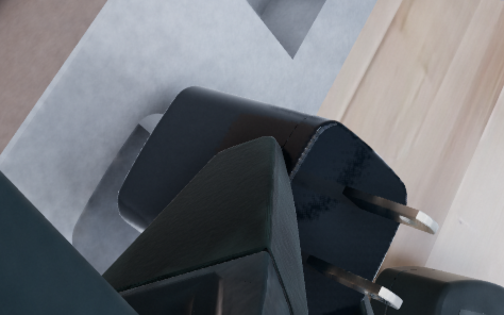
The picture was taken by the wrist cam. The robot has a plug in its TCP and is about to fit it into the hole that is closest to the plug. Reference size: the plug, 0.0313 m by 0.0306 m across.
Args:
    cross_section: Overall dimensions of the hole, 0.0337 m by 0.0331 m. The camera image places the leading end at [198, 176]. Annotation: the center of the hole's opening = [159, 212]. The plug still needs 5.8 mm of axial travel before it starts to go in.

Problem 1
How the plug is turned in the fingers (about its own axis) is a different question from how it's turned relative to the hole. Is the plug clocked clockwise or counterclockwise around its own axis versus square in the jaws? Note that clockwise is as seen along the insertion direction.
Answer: counterclockwise

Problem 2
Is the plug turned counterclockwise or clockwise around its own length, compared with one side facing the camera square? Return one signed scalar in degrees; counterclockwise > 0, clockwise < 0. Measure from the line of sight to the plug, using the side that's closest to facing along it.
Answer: -11

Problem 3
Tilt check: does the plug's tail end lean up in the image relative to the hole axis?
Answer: no

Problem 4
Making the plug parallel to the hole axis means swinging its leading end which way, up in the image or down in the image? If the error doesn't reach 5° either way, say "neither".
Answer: neither

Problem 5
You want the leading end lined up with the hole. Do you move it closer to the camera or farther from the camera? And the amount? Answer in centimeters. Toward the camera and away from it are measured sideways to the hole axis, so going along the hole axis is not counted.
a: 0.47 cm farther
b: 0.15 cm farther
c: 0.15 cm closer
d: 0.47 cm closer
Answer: c

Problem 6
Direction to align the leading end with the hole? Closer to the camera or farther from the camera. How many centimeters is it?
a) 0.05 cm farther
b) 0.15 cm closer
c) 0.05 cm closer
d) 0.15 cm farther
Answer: b

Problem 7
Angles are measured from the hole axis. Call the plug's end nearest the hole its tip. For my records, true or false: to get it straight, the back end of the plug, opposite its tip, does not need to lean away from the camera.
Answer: False

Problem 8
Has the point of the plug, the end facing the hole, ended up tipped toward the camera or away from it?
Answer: Away from it

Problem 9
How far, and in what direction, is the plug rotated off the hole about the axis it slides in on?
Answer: 4 degrees counterclockwise

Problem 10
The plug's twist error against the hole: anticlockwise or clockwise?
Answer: The twist error is anticlockwise.

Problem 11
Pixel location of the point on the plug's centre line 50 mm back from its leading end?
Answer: [391, 253]

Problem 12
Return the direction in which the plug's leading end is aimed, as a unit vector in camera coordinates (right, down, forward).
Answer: [-0.67, -0.17, 0.72]

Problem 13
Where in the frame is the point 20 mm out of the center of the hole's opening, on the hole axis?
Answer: [229, 237]

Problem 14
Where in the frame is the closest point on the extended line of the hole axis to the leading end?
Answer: [178, 219]

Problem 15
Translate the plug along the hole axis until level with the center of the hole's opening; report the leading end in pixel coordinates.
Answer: [179, 171]
